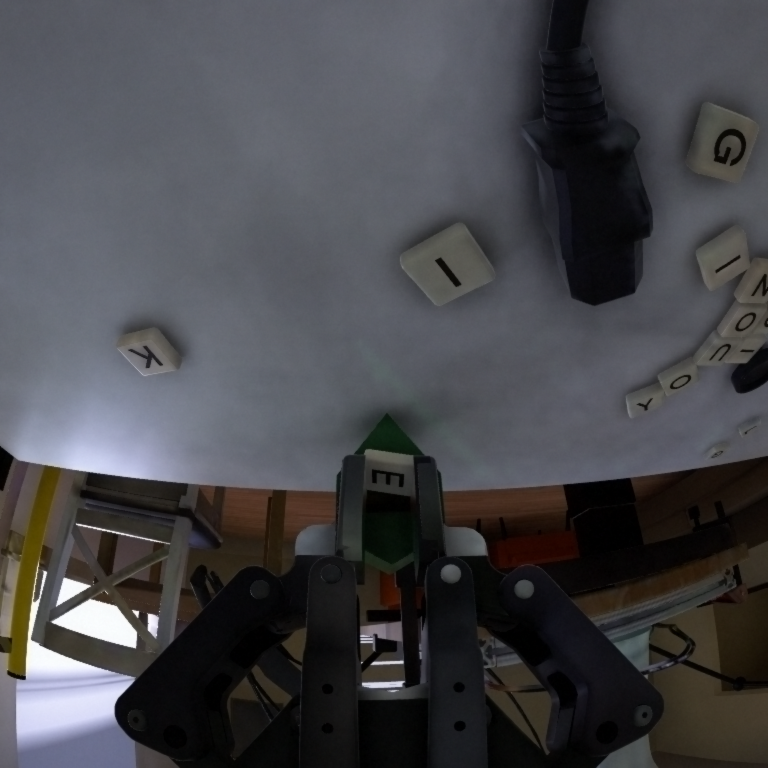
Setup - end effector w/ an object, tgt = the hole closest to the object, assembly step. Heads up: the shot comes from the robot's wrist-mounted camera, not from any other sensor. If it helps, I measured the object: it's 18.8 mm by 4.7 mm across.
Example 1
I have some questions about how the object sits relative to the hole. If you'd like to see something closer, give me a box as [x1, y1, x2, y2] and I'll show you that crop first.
[340, 440, 440, 540]
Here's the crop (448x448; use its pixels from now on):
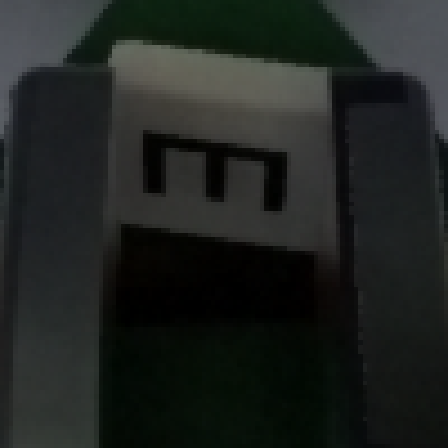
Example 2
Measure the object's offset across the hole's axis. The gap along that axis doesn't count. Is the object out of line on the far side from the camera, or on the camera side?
On the far side from the camera, 4.4 mm.
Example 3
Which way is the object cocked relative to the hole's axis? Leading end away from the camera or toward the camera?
Toward
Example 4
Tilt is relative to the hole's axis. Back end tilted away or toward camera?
away
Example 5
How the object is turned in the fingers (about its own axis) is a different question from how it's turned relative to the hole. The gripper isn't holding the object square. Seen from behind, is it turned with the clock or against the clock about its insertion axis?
It's turned with the clock.
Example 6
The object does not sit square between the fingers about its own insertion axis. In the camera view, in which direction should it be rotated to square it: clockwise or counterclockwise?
Counterclockwise
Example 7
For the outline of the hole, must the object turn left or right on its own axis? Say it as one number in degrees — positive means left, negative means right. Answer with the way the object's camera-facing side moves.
-12
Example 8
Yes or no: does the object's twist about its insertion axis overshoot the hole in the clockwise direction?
Yes
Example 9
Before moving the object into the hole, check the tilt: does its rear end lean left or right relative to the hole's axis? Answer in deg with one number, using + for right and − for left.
-1
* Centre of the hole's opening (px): (224, 282)
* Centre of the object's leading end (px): (226, 220)
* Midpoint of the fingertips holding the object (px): (224, 132)
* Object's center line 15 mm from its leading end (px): (230, 108)
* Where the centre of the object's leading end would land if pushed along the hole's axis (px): (225, 231)
